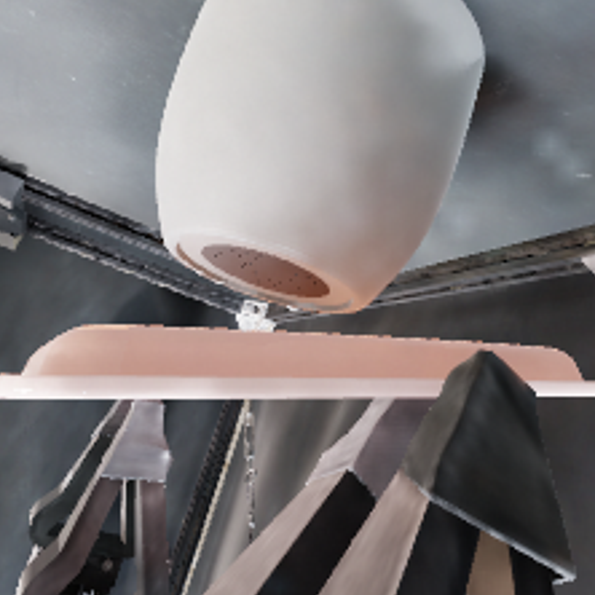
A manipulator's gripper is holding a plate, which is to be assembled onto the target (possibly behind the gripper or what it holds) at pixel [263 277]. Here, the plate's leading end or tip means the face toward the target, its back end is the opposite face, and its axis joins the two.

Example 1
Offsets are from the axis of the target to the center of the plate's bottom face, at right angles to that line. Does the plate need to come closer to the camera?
Yes.
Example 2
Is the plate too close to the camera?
No.
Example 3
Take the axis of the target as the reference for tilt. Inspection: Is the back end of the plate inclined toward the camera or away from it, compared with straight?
The back end is inclined 4° away from the camera.
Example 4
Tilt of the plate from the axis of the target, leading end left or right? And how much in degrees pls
16° left
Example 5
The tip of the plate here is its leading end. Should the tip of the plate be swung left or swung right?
It should be swung right.
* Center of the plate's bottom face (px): (241, 351)
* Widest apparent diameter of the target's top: 213 px
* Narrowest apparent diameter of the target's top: 53 px
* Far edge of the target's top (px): (256, 298)
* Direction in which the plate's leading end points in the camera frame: [0.01, -0.93, 0.37]
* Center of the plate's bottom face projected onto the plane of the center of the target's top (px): (263, 286)
